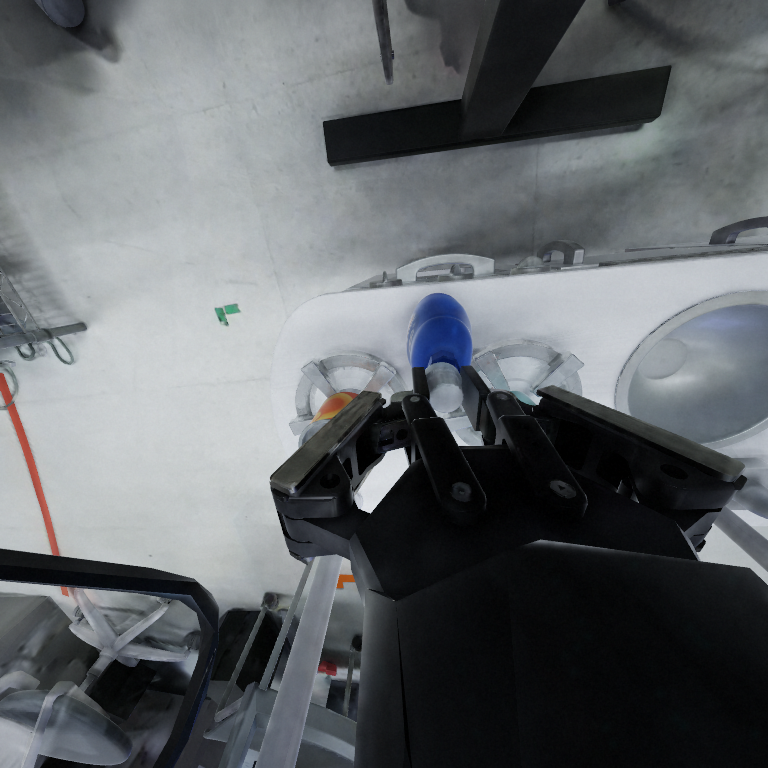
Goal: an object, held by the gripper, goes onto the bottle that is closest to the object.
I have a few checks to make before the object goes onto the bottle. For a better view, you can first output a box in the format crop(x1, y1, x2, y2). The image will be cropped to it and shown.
crop(390, 320, 490, 420)
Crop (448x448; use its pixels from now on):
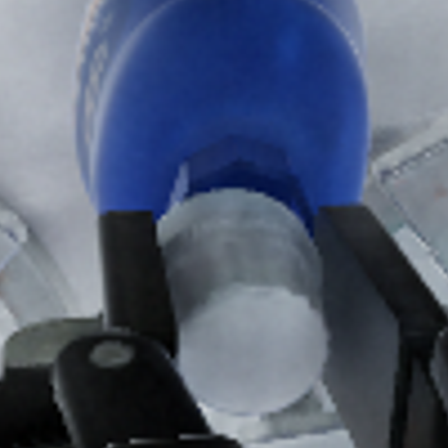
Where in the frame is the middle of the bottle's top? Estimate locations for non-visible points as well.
(242, 226)
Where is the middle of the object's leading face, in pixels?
(224, 270)
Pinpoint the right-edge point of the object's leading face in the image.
(313, 250)
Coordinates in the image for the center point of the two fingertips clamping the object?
(229, 275)
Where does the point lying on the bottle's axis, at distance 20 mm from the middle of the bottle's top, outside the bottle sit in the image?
(254, 284)
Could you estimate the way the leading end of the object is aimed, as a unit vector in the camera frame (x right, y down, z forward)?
[0.03, -0.44, 0.90]
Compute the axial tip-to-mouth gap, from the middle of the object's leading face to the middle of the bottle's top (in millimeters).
3.0
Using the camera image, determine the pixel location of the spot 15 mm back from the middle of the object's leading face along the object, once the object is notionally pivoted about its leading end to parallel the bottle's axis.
(231, 316)
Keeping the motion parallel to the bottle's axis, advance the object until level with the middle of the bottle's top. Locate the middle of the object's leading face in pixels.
(222, 261)
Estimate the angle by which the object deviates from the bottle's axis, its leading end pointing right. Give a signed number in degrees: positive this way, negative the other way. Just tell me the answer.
-4
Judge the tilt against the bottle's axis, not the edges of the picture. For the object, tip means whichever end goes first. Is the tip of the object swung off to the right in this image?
No.
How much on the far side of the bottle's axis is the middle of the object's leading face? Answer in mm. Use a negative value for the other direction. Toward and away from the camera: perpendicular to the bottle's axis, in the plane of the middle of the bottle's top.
+4.8
